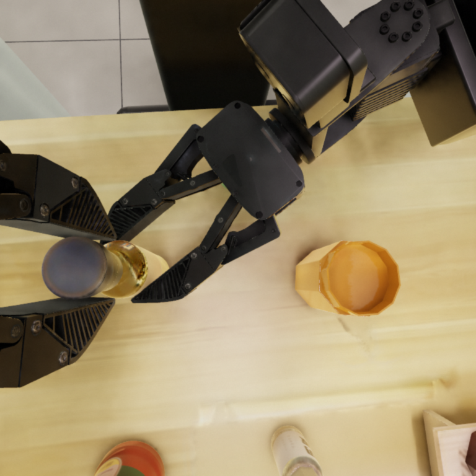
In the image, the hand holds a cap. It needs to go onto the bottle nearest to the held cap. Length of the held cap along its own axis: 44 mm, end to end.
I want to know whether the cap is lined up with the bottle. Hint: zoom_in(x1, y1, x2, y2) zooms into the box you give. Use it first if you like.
zoom_in(50, 210, 150, 310)
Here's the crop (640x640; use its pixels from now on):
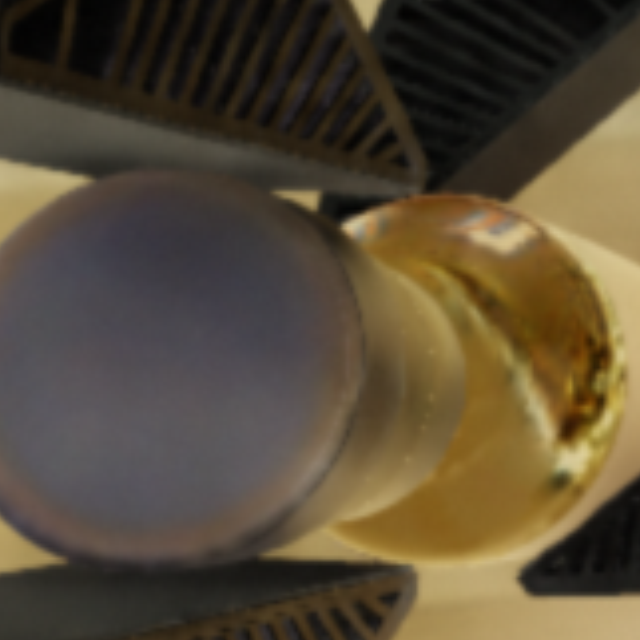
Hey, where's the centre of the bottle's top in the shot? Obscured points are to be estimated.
(358, 367)
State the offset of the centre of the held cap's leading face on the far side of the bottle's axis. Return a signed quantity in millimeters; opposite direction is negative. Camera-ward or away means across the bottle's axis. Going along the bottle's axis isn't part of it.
-2.0
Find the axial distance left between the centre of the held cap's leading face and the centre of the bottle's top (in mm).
12.5 mm
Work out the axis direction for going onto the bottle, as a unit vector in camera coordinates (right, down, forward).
[-0.06, 0.14, 0.99]
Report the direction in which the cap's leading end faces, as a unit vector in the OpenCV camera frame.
[-0.08, 0.13, 0.99]
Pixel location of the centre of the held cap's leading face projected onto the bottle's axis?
(317, 361)
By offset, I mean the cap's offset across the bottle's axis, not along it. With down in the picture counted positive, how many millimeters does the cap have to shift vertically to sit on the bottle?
-2.6 mm
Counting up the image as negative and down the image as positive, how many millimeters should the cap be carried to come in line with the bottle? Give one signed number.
-2.6 mm
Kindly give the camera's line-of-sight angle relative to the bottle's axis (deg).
18 deg
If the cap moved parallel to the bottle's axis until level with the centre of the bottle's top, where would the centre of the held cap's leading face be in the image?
(373, 394)
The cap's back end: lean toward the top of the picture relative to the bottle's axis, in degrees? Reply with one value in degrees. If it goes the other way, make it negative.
0
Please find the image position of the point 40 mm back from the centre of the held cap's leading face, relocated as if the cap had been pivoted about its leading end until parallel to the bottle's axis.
(166, 371)
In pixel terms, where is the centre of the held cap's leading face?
(333, 389)
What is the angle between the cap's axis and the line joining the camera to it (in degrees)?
17 deg
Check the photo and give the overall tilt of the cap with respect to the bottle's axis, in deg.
1 deg
